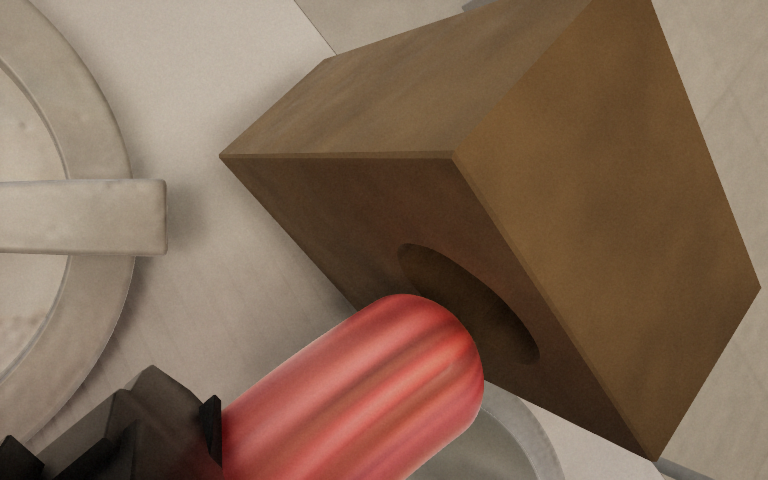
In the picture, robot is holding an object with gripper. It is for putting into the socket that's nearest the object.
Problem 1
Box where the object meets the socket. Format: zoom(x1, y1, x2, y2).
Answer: zoom(250, 100, 630, 480)
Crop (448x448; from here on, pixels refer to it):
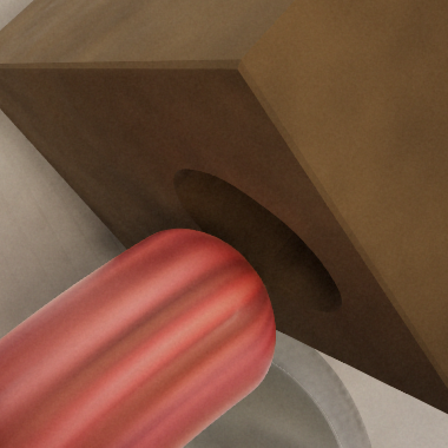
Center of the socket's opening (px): (252, 242)
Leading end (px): (237, 258)
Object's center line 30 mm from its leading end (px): (94, 412)
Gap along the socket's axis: 3 mm
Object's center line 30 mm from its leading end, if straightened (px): (105, 422)
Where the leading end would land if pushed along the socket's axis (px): (249, 243)
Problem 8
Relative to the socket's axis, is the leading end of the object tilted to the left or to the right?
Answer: Right
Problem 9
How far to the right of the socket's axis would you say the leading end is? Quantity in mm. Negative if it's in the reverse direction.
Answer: 0
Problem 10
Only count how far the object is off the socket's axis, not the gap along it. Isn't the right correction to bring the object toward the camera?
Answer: Yes
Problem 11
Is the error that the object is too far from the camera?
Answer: Yes
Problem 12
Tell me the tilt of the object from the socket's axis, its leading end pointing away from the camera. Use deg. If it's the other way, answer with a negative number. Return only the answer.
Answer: +3
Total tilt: 5 degrees
